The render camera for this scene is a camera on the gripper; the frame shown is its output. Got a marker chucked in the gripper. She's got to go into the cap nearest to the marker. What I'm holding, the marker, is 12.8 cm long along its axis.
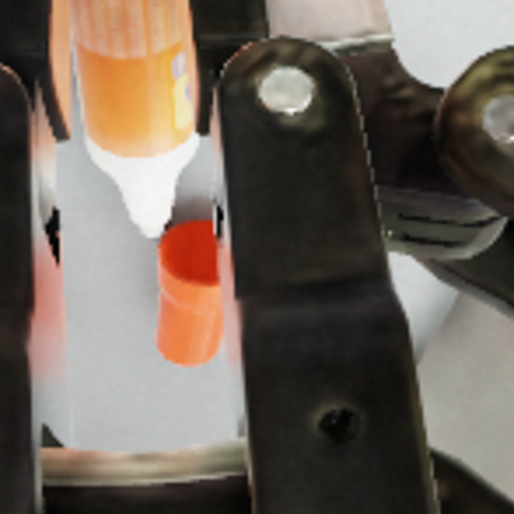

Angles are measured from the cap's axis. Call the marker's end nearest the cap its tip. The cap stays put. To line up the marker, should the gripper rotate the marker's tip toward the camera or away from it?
Rotate the tip 5° toward the camera.
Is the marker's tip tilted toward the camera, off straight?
No.
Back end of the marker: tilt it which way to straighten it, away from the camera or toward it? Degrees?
Away from the camera, 5°
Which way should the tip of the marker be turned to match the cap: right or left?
Left
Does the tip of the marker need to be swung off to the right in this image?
No.
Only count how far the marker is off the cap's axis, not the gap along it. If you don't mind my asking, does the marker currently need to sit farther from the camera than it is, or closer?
closer
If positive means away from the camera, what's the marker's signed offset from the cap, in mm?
+1.8 mm
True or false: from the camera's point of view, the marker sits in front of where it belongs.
False
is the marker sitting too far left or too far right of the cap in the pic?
too far left
